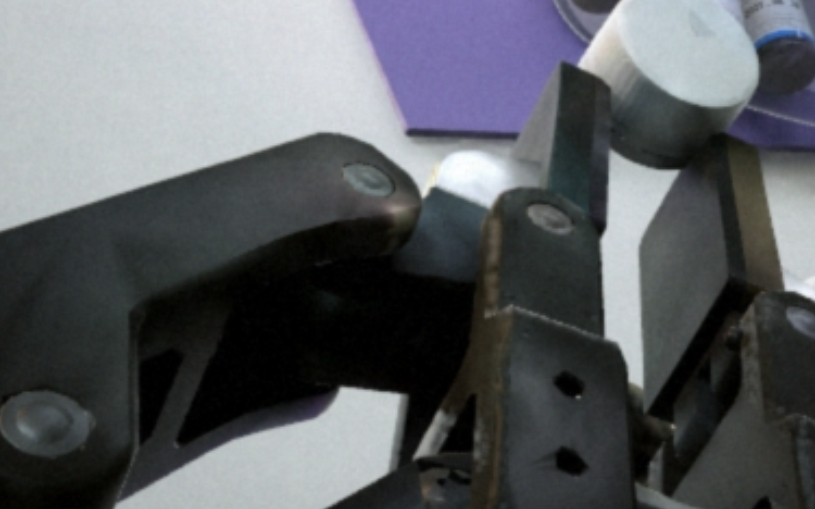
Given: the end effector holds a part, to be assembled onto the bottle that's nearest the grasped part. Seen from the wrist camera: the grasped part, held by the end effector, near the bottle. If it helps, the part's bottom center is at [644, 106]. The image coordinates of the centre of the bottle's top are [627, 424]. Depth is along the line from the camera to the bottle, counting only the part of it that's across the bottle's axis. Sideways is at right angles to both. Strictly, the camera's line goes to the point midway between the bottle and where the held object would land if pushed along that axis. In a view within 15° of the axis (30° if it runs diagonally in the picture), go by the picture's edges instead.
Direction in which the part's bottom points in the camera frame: [-0.42, 0.56, 0.72]
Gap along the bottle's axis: 38.8 mm
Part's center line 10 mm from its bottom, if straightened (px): [681, 54]
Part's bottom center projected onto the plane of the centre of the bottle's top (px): [521, 279]
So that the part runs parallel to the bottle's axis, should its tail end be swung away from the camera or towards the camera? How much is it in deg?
Away, 9°
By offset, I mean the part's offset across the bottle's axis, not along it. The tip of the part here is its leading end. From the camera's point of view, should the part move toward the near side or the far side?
Toward the near side.
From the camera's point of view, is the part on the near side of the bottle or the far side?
The far side.
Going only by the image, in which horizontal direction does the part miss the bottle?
Leftward
